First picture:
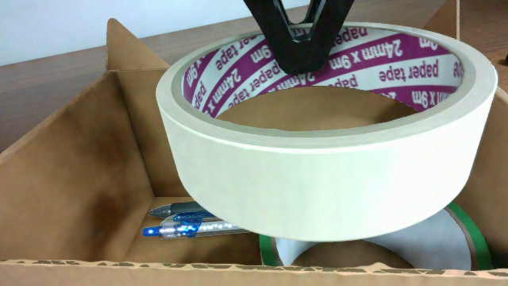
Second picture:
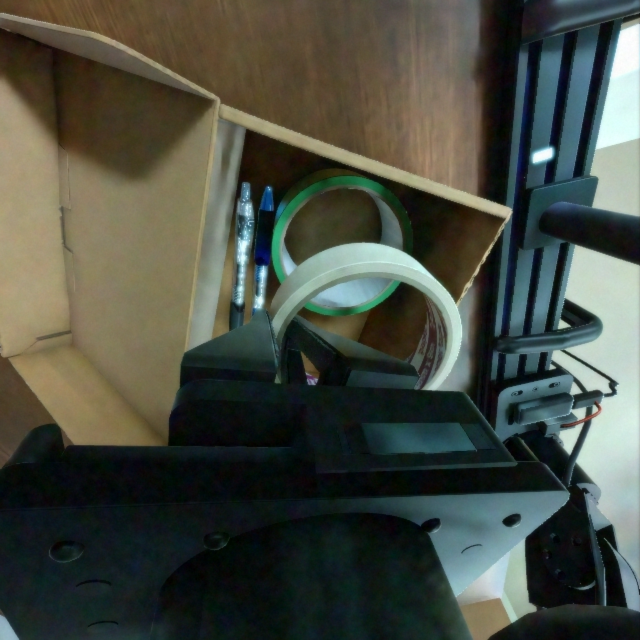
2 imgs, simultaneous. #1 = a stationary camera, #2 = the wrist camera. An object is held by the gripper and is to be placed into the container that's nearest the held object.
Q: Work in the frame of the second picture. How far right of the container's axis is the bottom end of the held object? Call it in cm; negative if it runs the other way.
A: +2.33
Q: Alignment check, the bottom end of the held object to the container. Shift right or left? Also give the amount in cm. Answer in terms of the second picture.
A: 2.33 cm left
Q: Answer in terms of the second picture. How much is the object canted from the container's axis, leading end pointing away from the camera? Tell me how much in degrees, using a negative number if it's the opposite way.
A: -1
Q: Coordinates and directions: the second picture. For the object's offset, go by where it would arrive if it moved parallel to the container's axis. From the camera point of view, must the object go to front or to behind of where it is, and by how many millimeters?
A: To behind, 9.1 mm
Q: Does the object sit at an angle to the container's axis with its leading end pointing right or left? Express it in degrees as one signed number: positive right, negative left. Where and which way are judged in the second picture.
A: +1
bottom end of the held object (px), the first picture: (312, 134)
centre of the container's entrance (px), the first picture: (258, 124)
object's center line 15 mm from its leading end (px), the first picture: (311, 92)
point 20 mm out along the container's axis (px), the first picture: (254, 75)
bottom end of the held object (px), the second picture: (354, 327)
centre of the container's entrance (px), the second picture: (314, 346)
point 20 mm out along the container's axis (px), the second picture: (317, 369)
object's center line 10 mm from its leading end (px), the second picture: (358, 338)
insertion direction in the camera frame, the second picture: [-0.10, -0.49, 0.86]
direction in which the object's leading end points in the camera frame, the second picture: [-0.09, -0.51, 0.86]
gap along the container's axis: 0.47 cm
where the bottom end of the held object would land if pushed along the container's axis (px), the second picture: (352, 323)
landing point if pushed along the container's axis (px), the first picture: (312, 146)
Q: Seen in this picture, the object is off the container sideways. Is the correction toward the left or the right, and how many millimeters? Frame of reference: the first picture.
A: Toward the left, 18.8 mm
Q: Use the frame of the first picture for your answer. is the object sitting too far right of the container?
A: yes
